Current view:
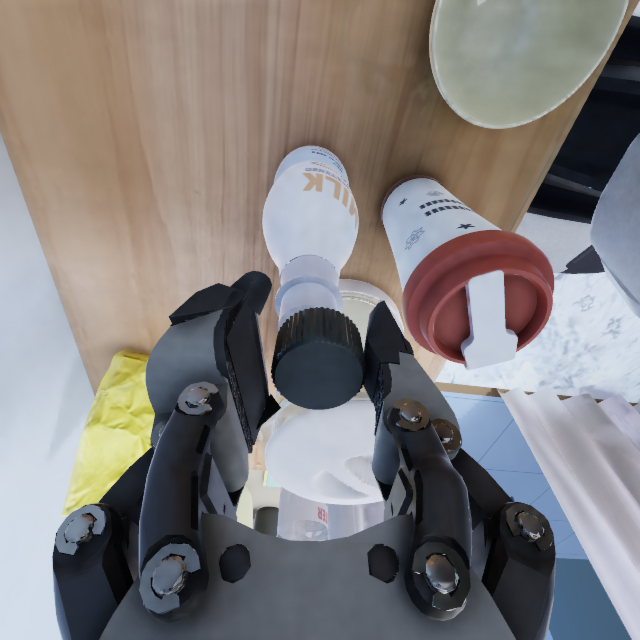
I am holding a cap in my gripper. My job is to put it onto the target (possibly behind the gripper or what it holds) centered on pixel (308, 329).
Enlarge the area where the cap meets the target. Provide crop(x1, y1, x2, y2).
crop(220, 230, 440, 450)
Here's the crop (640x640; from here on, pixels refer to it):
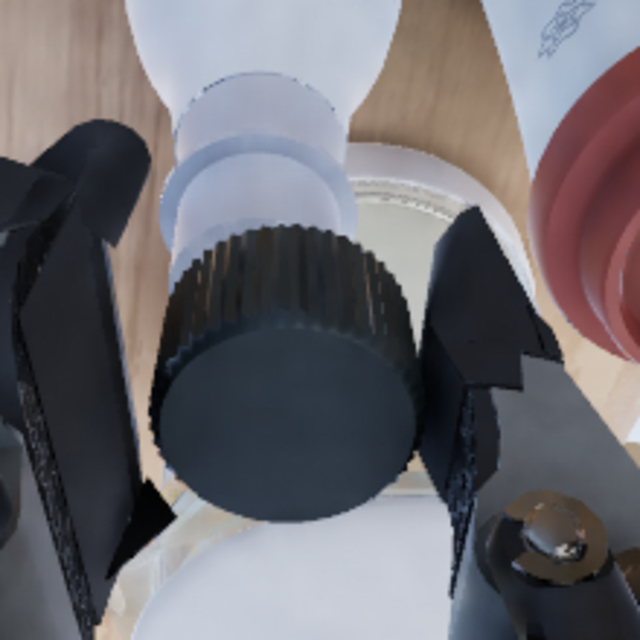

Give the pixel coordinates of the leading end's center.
[287, 329]

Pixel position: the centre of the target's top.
[257, 290]

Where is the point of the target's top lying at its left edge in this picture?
[167, 290]

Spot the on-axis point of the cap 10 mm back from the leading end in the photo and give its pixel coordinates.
[287, 378]

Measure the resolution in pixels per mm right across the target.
6.8

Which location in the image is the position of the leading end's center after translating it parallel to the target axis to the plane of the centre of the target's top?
[286, 247]

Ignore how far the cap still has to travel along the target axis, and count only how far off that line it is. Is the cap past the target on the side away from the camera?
No

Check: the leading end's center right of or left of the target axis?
right

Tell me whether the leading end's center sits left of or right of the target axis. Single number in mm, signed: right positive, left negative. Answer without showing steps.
+4.2

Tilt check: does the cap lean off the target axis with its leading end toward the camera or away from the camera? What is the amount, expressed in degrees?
5.6 degrees away
